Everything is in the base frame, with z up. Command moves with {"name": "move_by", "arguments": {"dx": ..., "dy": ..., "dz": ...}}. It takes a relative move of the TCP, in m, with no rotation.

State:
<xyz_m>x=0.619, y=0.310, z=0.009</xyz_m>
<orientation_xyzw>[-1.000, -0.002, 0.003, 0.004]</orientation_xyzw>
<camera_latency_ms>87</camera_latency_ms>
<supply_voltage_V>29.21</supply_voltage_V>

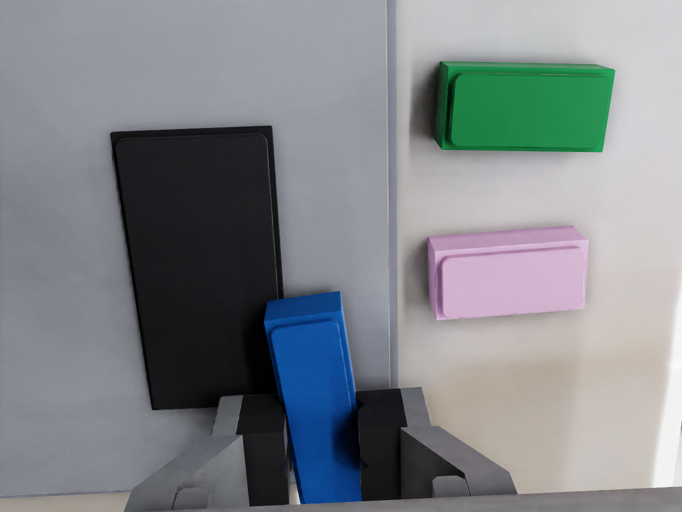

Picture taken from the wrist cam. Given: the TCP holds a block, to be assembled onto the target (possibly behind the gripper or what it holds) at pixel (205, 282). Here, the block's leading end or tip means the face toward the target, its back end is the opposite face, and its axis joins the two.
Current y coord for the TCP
0.310 m

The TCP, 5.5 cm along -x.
{"name": "move_by", "arguments": {"dx": -0.055, "dy": 0.000, "dz": 0.000}}
